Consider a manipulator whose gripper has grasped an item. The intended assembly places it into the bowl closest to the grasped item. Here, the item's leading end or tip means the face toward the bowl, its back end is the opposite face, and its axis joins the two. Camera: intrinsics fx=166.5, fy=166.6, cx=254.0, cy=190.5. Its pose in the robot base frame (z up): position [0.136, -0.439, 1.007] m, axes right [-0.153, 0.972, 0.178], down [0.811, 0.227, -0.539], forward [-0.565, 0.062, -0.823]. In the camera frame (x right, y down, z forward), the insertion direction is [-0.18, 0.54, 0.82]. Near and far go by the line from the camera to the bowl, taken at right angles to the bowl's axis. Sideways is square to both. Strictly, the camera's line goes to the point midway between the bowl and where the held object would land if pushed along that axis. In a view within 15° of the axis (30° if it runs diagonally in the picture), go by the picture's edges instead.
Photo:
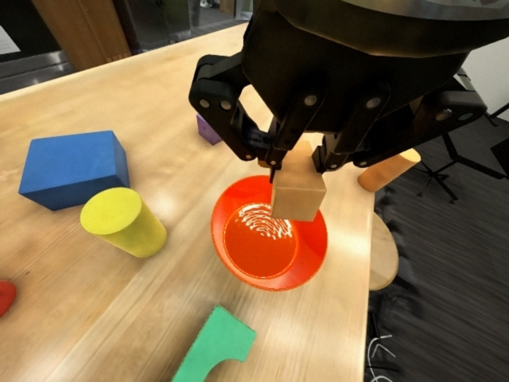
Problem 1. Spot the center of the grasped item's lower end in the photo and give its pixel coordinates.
(288, 191)
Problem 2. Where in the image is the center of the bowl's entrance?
(272, 222)
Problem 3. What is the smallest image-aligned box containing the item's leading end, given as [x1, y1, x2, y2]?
[270, 168, 312, 222]
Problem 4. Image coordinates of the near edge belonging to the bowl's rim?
(237, 274)
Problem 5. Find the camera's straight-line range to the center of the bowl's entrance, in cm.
17.2 cm
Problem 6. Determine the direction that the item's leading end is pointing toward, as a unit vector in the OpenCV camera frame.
[-0.03, 0.71, 0.70]
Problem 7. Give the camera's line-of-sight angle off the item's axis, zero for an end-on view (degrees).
47 degrees
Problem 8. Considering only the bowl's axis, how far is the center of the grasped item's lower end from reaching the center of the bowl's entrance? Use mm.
14 mm
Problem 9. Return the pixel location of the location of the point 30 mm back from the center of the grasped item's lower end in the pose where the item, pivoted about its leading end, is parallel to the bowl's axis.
(299, 173)
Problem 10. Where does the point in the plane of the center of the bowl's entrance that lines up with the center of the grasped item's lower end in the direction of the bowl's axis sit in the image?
(284, 197)
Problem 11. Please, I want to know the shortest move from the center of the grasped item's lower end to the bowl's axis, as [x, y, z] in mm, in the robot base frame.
[32.5, -10.7, 0.0]
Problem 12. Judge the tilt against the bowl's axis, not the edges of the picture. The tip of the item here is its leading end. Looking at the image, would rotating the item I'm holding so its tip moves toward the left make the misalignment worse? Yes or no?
No
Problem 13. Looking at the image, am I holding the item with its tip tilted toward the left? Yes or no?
No
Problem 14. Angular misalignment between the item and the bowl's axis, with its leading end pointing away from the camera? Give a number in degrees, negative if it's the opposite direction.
-6
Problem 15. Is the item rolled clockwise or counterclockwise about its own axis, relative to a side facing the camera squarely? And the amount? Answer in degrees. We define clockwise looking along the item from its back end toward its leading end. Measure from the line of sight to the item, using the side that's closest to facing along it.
counterclockwise, 14 degrees
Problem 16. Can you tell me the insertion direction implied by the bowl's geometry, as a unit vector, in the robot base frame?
[0.00, 0.00, -1.00]
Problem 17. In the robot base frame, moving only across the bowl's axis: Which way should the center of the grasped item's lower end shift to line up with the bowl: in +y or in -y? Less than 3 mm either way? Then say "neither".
-y
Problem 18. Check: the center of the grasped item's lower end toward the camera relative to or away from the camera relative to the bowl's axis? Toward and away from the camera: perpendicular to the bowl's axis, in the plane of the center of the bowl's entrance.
away
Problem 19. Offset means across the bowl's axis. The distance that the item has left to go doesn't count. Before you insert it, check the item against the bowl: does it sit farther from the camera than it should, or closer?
Farther
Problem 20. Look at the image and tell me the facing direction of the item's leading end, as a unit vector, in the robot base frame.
[0.19, 0.17, -0.97]
